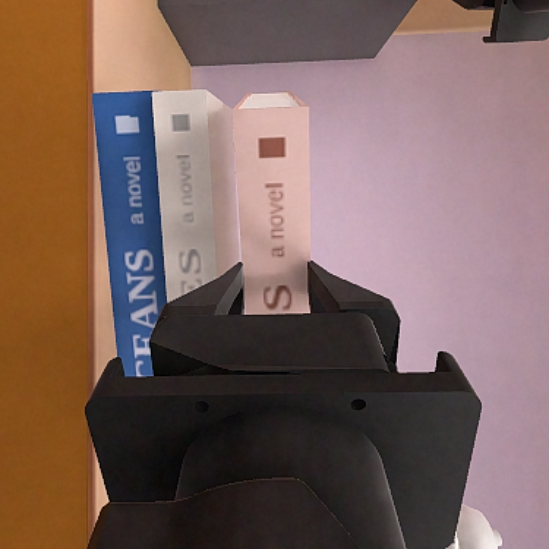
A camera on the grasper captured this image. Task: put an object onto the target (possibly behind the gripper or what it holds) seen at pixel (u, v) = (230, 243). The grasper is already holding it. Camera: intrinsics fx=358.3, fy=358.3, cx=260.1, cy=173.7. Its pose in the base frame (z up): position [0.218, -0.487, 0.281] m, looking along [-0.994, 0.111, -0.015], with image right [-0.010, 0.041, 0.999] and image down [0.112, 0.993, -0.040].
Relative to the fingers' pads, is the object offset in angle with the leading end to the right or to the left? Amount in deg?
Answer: 90° left
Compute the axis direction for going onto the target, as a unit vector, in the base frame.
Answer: [0.00, 0.00, -1.00]
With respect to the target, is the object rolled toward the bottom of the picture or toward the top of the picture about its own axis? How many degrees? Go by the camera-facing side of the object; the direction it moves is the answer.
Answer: 9° down
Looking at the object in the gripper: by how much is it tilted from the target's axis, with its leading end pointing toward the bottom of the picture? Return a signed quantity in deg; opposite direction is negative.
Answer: 0
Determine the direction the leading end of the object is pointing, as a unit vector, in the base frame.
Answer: [-0.01, 0.00, -1.00]
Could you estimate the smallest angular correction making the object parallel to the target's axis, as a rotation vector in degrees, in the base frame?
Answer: [0, -1, 0]
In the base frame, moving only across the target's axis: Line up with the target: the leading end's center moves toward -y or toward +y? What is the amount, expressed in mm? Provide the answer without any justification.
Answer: 1.0 mm -y
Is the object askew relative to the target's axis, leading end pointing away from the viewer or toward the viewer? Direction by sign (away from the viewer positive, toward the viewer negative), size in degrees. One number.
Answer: +1
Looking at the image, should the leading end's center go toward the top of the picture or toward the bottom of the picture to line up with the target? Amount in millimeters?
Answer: 8.0 mm up
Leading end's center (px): [251, 253]
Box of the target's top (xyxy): [205, 88, 242, 460]
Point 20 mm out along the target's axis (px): [254, 243]
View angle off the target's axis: 84°
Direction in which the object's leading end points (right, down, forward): [-1.00, 0.04, 0.03]
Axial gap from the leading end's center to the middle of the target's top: 18.8 mm
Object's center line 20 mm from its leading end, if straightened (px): [277, 252]
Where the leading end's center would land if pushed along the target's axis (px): [227, 254]
